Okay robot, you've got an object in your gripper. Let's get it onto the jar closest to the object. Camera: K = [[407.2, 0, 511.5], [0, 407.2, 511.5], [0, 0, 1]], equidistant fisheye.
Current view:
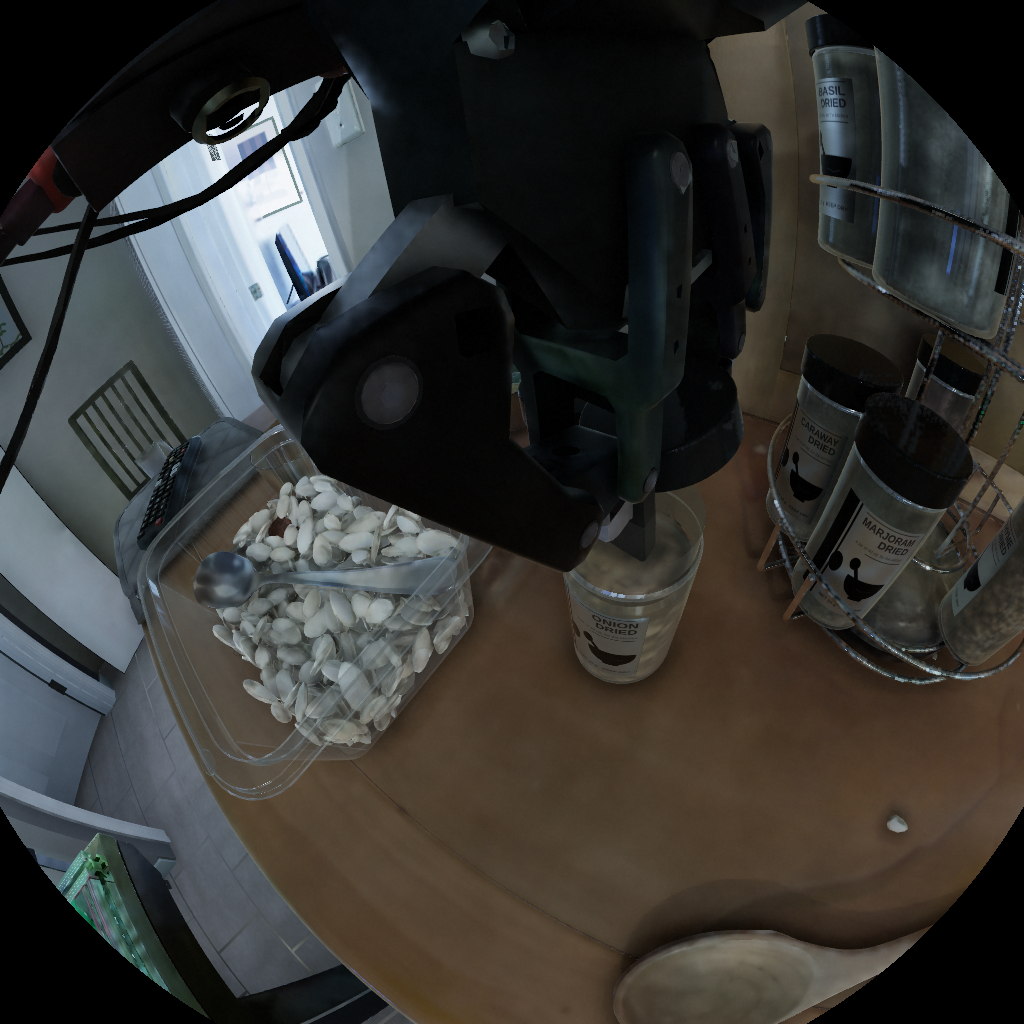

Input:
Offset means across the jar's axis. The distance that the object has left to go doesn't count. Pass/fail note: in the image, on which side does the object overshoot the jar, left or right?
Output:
Right

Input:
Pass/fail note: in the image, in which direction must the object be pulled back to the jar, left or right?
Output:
Left

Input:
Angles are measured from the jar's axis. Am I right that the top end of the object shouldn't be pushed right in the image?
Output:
No

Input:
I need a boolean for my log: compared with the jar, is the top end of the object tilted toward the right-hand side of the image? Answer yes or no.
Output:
no

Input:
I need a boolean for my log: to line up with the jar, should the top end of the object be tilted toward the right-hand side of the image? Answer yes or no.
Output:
yes

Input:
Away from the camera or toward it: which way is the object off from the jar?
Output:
away
